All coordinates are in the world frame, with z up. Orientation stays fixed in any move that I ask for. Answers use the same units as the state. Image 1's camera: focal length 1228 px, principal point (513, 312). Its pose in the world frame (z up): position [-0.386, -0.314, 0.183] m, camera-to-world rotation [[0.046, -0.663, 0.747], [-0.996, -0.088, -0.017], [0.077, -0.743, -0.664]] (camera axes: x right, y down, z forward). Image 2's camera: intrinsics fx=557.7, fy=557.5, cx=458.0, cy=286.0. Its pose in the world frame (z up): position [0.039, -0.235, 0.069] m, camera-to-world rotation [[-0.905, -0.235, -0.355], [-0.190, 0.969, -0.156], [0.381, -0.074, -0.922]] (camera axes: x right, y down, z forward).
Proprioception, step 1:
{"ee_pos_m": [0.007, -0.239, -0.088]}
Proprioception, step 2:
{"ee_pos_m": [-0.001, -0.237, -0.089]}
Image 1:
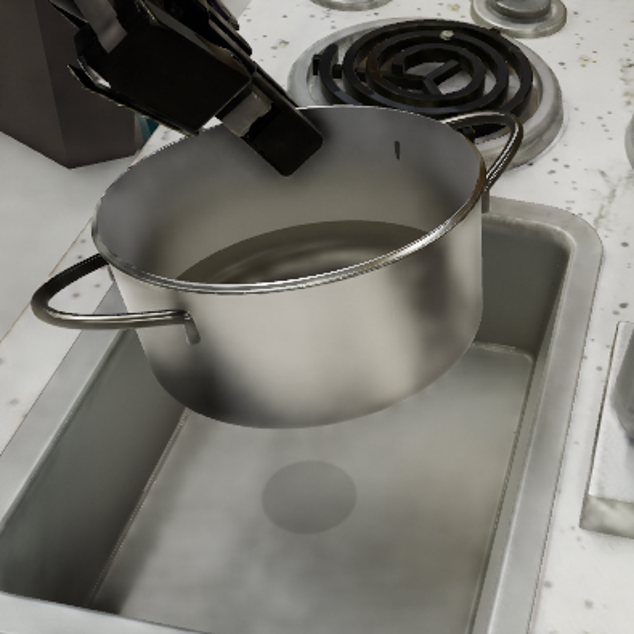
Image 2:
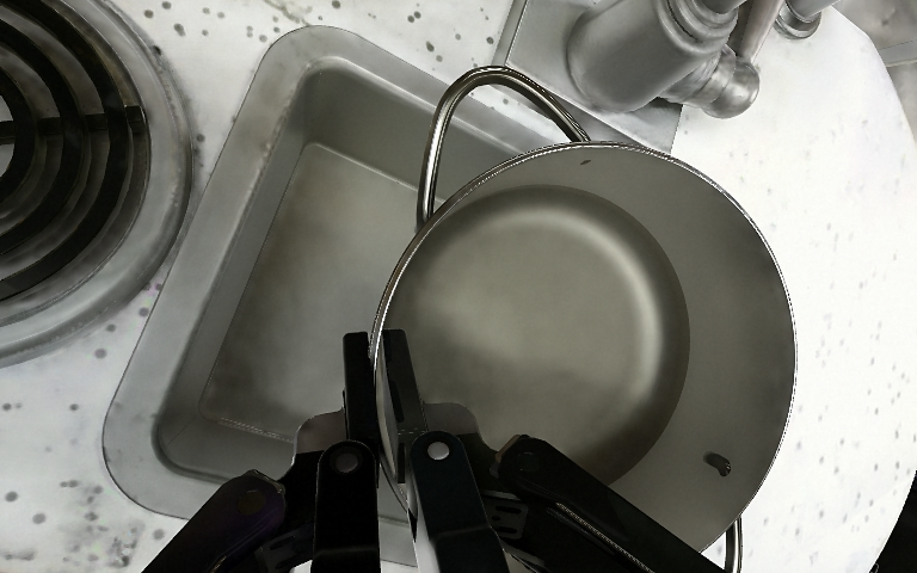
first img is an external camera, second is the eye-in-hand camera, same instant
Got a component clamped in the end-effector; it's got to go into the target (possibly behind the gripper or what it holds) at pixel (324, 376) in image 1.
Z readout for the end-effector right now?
-0.089

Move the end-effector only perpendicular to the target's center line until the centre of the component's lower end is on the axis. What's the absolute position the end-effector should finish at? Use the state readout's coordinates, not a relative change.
[0.000, -0.238, -0.089]

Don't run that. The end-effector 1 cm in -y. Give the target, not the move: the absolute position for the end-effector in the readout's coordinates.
[-0.001, -0.247, -0.089]
